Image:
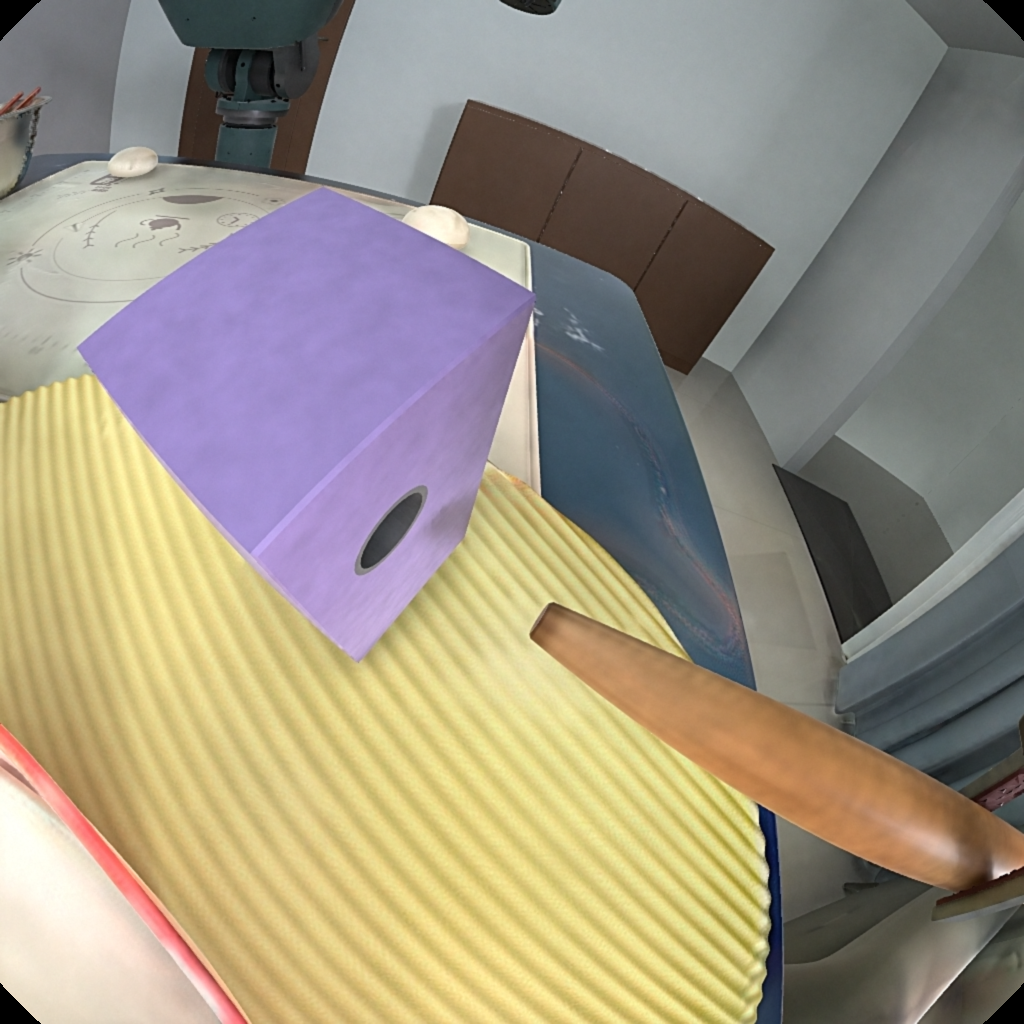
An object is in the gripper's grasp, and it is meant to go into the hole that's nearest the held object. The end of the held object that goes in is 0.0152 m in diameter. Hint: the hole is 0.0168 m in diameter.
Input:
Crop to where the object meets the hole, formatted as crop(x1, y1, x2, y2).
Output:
crop(260, 290, 880, 910)
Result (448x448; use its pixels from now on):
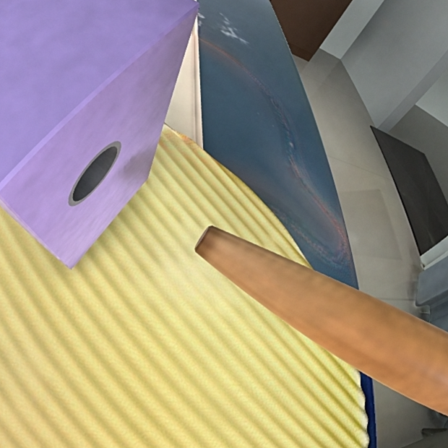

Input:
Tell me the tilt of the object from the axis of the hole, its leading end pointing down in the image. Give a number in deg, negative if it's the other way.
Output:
+4.4

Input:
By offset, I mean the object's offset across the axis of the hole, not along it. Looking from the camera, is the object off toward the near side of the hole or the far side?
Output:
Far side

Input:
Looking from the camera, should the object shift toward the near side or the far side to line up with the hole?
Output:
Near side

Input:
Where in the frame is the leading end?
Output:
[201, 237]

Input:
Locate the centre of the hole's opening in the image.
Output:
[95, 174]

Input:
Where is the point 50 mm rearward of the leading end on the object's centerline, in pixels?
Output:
[348, 323]

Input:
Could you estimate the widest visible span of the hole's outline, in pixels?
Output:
68 px

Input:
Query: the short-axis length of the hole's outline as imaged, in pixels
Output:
18 px

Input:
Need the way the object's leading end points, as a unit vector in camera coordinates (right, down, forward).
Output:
[-0.84, -0.53, 0.07]

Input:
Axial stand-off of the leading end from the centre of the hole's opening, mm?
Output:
30.1 mm

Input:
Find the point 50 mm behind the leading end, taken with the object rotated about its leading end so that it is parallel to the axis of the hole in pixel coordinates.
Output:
[342, 335]

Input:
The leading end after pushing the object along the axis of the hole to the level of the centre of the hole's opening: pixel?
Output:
[108, 167]
